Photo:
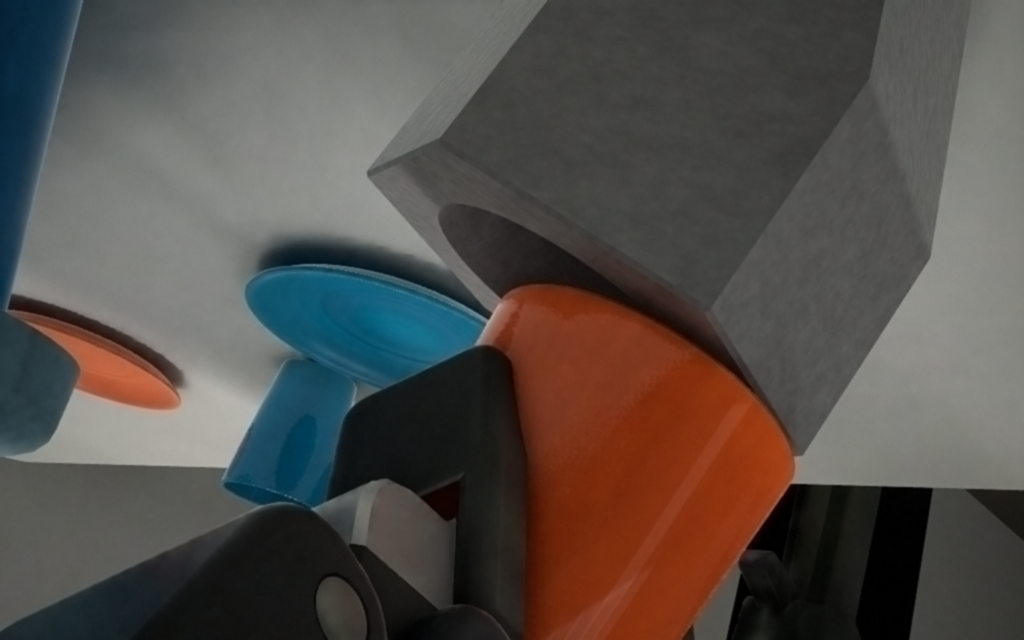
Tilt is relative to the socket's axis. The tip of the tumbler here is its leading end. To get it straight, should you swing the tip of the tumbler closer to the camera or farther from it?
closer
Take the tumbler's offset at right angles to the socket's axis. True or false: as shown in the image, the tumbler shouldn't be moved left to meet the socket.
False
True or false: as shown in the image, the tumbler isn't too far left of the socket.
True
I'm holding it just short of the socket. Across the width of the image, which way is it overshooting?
To the right.
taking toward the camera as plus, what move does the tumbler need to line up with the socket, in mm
-3.7 mm
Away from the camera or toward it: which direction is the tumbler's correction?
Away from the camera.
